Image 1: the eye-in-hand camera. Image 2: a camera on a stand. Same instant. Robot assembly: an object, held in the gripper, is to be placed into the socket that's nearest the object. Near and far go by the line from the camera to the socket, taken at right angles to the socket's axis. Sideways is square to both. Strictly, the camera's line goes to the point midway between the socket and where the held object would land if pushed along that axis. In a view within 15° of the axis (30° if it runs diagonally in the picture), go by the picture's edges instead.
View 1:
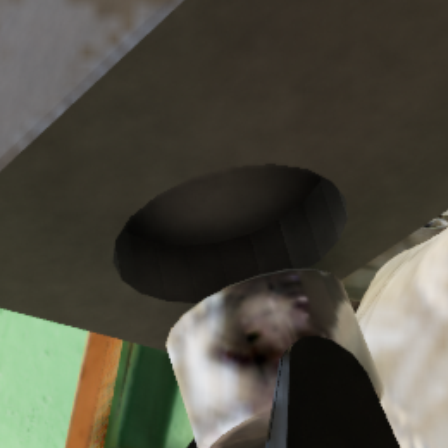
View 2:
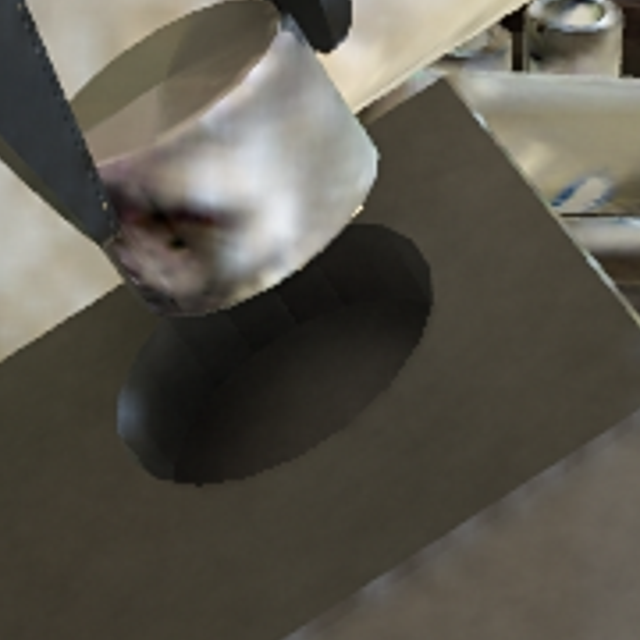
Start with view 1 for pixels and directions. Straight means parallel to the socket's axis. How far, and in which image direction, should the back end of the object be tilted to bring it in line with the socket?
5° to the left
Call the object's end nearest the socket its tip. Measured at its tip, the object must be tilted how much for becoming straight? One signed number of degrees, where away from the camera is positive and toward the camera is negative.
+6°
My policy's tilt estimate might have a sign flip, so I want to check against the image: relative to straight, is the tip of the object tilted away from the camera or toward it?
The tip is tilted toward the camera.
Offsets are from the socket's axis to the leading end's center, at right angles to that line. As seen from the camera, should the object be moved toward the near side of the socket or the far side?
near
